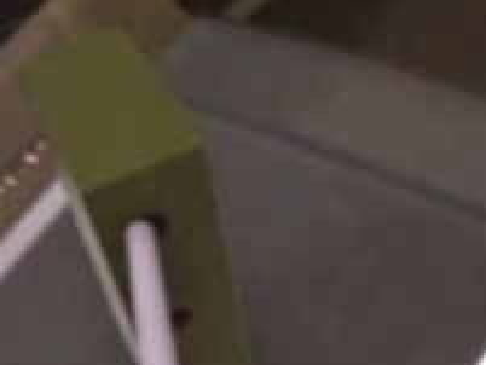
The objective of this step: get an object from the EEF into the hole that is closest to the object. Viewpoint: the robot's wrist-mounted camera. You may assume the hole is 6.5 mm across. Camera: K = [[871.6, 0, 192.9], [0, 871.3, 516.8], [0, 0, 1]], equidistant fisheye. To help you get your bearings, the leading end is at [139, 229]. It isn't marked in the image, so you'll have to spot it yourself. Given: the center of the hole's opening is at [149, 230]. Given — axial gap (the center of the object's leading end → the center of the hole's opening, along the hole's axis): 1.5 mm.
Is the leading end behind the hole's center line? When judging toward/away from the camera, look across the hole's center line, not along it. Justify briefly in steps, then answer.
Leading end at [139, 229], hole at [149, 230]
Gap along the axis ≈ 1.5 mm
Pushed straight in, it lands at [136, 223]
Its miss has a component of 12.4 px toward the viewer
Scale that way ≈ 4.51 px/mm
Offset = 12.4 / 4.51 = 2.7 mm
=> No

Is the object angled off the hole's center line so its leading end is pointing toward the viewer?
No

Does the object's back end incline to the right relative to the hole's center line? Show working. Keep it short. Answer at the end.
Leading end at [139, 229]
20 mm back along its center line: [152, 319]
If it were straight, that would be at [190, 321]
The difference has a component of 31.8 px to the left
At about 7.38 px/mm, that's 31.8 / 7.38 = 4.3 mm
Its back end leans asin(4.3 / 20) = 12° that way, so its leading end points to the right
=> No

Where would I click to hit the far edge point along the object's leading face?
[144, 239]

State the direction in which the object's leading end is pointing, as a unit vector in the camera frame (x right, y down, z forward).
[-0.13, -0.83, 0.55]

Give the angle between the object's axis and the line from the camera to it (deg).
38 deg

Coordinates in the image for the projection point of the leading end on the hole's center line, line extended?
[153, 236]
